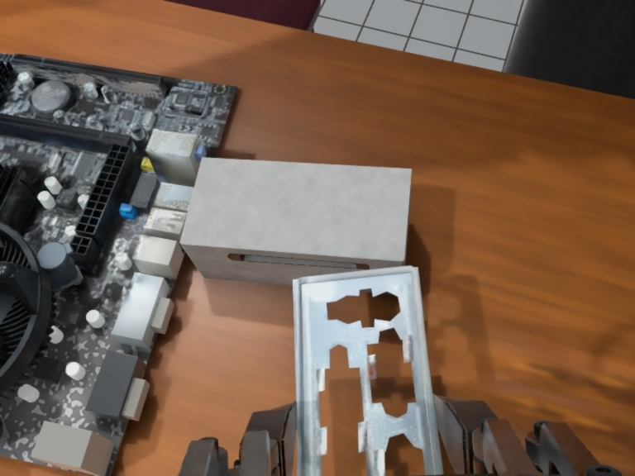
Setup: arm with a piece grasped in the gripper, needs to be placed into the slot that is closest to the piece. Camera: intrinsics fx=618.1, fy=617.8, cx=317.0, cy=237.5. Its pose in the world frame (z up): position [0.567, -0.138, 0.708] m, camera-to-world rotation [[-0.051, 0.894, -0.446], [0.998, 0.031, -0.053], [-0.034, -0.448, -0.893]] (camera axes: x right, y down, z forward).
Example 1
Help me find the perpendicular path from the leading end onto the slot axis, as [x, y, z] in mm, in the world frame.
[-2.2, -26.4, -21.1]
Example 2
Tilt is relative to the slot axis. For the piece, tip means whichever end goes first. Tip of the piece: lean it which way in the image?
Right
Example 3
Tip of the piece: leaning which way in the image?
Left
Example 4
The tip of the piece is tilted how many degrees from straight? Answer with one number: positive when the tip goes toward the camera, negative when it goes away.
-3°
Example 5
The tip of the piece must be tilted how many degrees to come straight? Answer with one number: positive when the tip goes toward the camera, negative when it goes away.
+3°
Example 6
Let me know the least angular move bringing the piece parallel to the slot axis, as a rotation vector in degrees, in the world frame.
[0, 2, -10]
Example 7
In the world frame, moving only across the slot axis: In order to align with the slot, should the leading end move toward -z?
yes
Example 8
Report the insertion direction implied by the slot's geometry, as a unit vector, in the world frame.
[-1.00, 0.08, 0.00]
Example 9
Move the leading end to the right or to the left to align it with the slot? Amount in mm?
25 mm left
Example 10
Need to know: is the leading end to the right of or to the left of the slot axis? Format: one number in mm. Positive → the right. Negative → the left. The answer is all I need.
25
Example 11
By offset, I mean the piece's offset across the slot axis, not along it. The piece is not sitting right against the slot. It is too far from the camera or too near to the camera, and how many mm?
Too near to the camera, by 23 mm.
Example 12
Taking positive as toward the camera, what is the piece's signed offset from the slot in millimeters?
+23 mm
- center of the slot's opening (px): (296, 261)
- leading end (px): (354, 270)
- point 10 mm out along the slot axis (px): (293, 282)
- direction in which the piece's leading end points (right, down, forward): [-0.04, -0.88, 0.48]
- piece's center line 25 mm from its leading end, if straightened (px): (347, 329)
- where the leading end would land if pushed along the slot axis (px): (357, 247)
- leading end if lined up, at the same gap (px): (293, 283)
